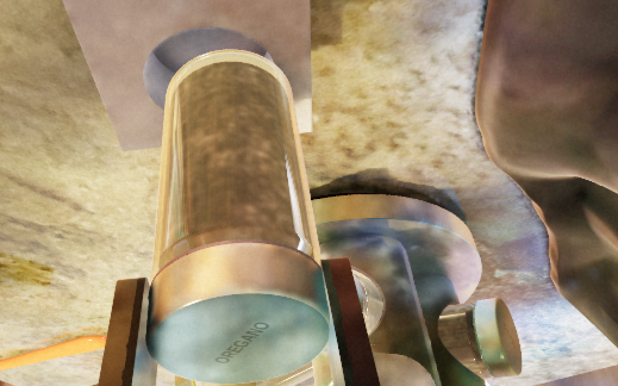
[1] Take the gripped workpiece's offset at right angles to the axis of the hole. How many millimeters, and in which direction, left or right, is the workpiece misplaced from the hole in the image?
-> 6.4 mm, right
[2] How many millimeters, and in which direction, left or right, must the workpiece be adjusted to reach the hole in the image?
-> 6.4 mm, left
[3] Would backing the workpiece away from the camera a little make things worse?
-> Yes
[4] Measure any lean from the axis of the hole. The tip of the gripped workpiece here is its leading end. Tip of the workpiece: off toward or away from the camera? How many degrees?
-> Away, 6°
